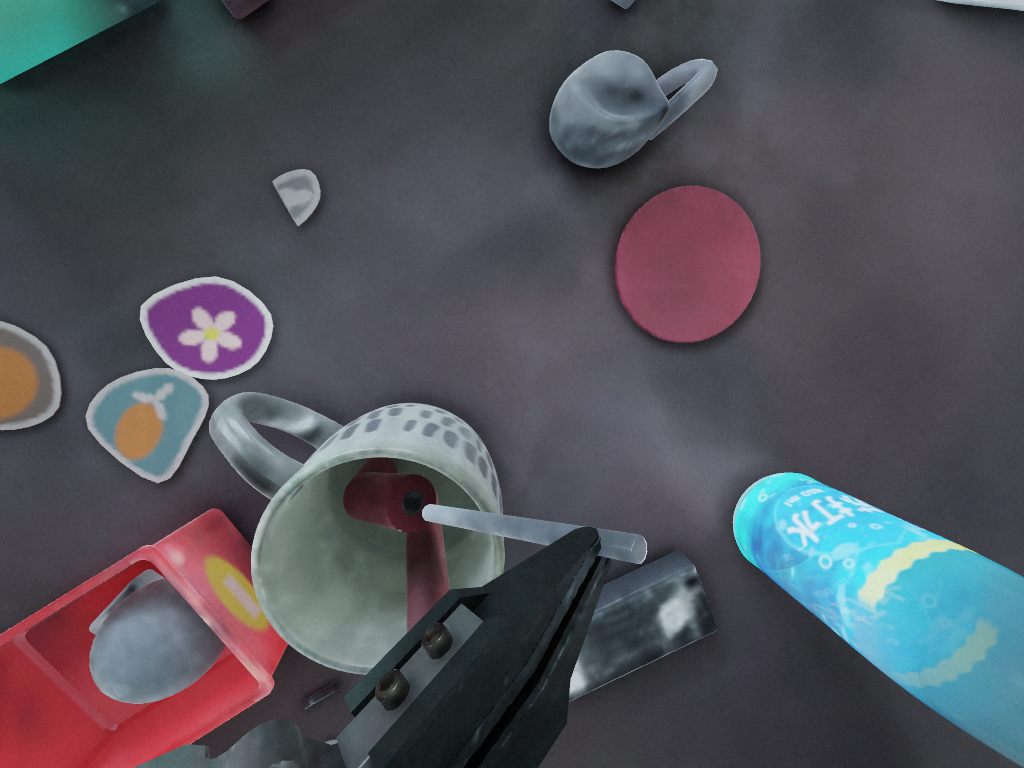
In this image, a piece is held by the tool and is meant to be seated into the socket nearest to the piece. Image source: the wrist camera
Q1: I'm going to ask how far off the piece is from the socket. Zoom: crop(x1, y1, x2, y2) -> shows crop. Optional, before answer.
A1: crop(350, 430, 480, 560)
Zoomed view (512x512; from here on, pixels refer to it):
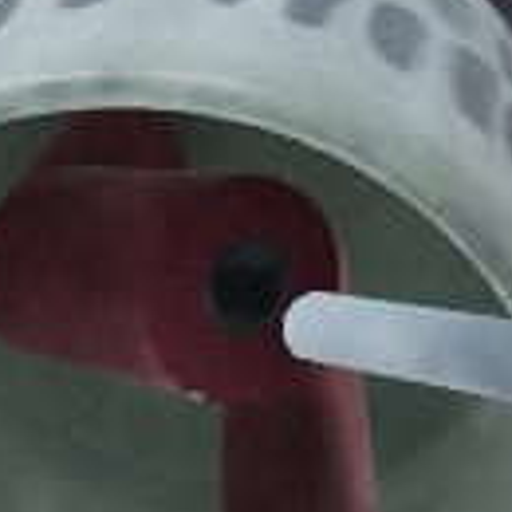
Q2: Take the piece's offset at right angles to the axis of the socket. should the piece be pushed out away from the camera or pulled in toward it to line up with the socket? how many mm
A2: pushed out away from the camera, 2.6 mm
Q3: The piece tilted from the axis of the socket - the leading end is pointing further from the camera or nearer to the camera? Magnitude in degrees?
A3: further, 1 degree
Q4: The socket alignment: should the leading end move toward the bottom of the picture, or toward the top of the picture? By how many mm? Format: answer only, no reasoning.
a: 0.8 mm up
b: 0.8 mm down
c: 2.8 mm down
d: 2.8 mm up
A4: d
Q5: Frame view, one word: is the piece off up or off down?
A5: down
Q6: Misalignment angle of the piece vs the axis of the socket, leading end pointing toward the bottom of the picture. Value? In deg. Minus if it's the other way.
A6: 0
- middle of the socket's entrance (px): (248, 286)
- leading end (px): (308, 324)
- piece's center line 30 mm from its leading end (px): (496, 357)
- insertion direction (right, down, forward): [-0.70, 0.13, 0.70]
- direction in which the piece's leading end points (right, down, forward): [-0.68, 0.13, 0.72]
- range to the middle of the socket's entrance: 18.4 cm
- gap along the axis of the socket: 16.8 mm
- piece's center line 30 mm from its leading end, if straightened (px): (502, 356)
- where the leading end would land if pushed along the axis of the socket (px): (220, 310)
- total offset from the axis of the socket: 3.8 mm
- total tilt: 1 degree
